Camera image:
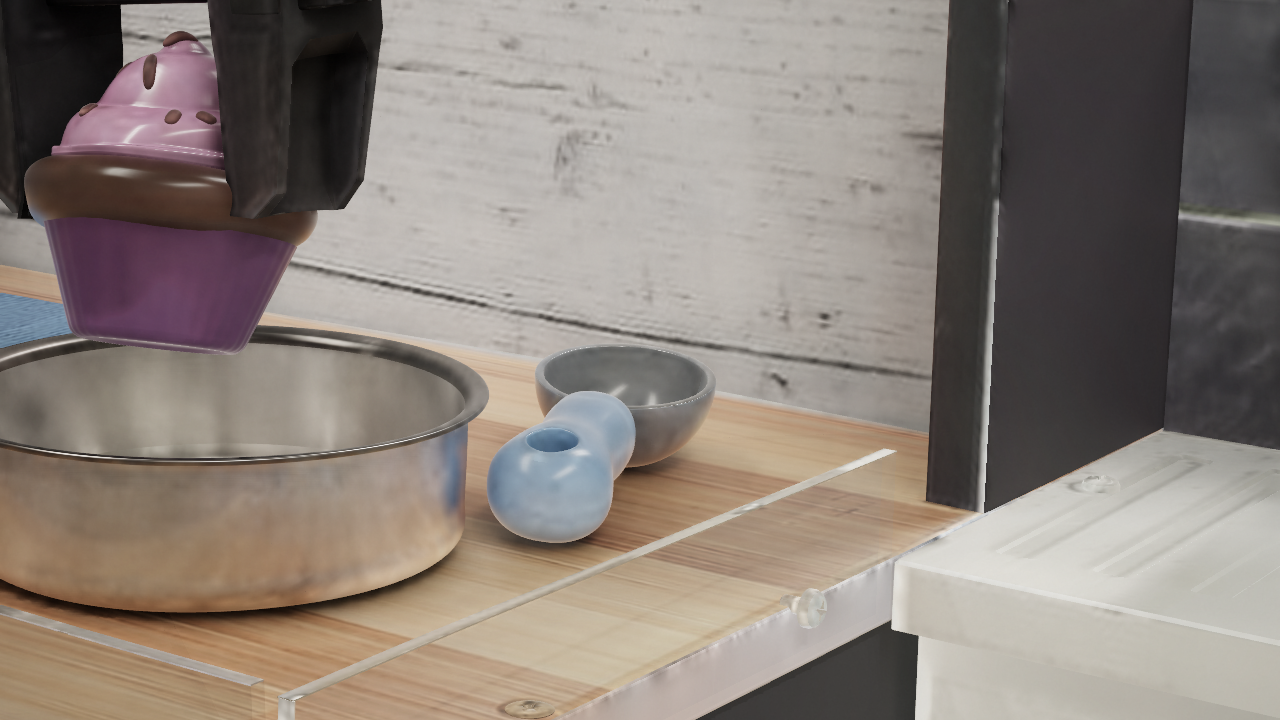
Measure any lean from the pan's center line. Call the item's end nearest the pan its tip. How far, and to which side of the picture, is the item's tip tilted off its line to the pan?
7° to the left
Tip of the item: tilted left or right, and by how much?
Left by 7°
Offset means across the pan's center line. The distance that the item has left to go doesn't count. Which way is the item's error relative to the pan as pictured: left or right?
Left
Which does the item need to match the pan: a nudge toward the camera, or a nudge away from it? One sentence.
It needs a nudge away from the camera.
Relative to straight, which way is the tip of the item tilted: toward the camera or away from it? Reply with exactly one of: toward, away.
toward
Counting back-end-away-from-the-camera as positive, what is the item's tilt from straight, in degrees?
16 degrees
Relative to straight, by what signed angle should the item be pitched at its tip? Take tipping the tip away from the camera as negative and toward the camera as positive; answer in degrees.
-16°
